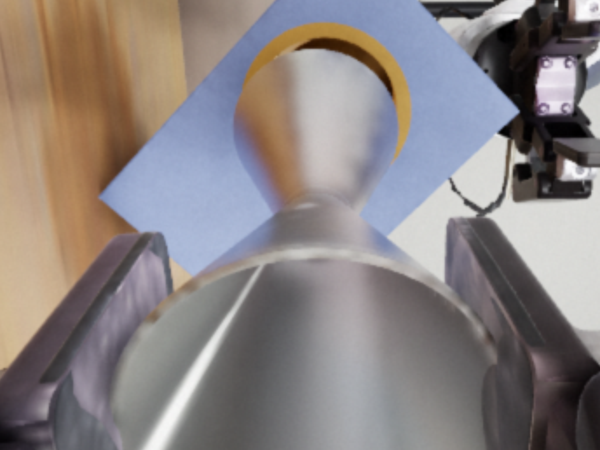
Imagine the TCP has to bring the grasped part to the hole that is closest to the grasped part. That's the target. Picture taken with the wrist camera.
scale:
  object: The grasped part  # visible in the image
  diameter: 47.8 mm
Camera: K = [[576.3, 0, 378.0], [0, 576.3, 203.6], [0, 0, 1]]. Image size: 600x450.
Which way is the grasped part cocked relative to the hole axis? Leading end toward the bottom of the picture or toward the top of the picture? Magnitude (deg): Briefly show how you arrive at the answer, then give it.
Leading end at (317, 132)
50 mm back along its center line: (316, 196)
If it were straight, that would be at (296, 172)
The difference has a component of 24.0 px toward the bottom of the picture
At about 4.61 px/mm, that's 24.0 / 4.61 = 5.2 mm
Its rear end leans asin(5.2 / 50) = 6° that way, so its leading end points toward the top of the picture
=> up, 6°
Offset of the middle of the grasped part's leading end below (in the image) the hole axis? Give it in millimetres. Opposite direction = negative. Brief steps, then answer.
Leading end at (317, 132), hole at (326, 111)
Gap along the axis ≈ 31.9 mm
Pushed straight in, it lands at (325, 117)
Its miss has a component of 5.9 px toward the bottom of the picture
Scale that way ≈ 2.92 px/mm
Offset = 5.9 / 2.92 = 2.0 mm
=> 2.0
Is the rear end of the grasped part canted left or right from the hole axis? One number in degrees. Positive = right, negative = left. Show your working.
Leading end at (317, 132)
50 mm back along its center line: (316, 196)
If it were straight, that would be at (296, 172)
The difference has a component of 19.6 px right
At about 4.77 px/mm, that's 19.6 / 4.77 = 4.1 mm
Its rear end leans asin(4.1 / 50) = 5° that way, so its leading end points left
=> 5
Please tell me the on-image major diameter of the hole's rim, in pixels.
145 px
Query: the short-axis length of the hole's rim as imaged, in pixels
141 px
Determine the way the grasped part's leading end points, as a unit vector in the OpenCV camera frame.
[-0.10, -0.38, 0.92]
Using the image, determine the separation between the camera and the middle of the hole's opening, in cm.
20.1 cm
